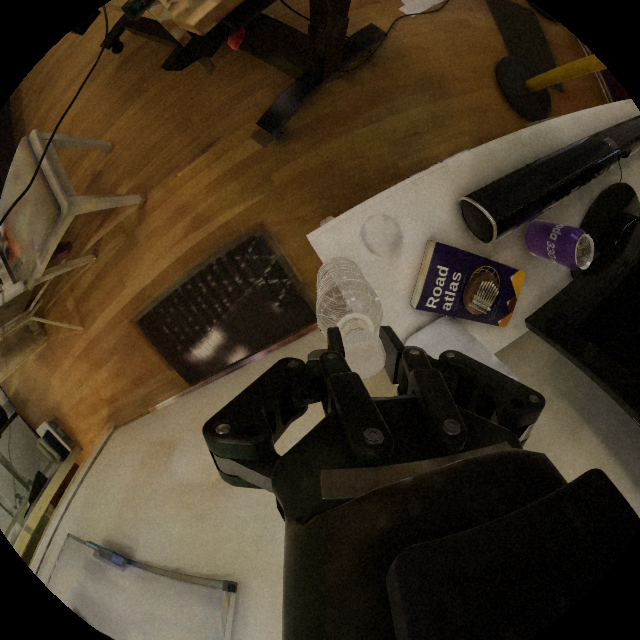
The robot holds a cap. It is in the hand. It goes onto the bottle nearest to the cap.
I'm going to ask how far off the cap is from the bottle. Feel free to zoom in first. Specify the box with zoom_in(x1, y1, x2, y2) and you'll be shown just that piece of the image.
zoom_in(310, 270, 430, 390)
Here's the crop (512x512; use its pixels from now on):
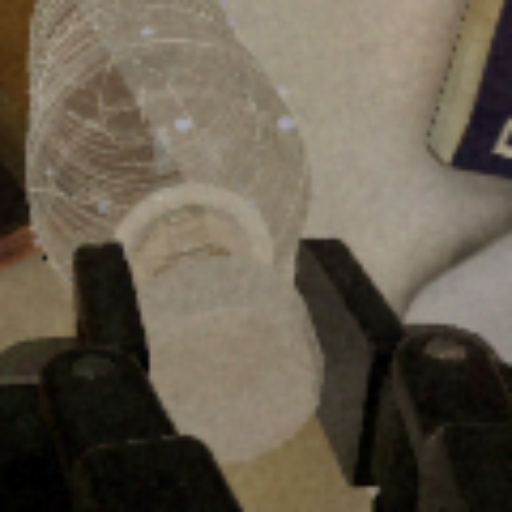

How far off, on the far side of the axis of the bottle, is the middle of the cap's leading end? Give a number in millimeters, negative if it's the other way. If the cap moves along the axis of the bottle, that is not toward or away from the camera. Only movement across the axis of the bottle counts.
-11.6

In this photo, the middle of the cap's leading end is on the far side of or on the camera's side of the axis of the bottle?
Camera's side

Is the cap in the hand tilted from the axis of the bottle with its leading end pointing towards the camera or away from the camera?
Towards

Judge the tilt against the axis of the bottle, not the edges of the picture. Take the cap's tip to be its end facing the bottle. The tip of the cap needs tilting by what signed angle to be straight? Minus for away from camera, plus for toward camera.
-6°
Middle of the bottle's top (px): [200, 294]
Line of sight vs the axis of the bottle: 29°
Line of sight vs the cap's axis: 37°
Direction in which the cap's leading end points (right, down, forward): [-0.02, -0.50, 0.87]
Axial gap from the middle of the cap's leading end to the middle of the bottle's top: 34.1 mm
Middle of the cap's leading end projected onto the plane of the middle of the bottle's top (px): [186, 238]
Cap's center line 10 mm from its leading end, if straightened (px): [223, 372]
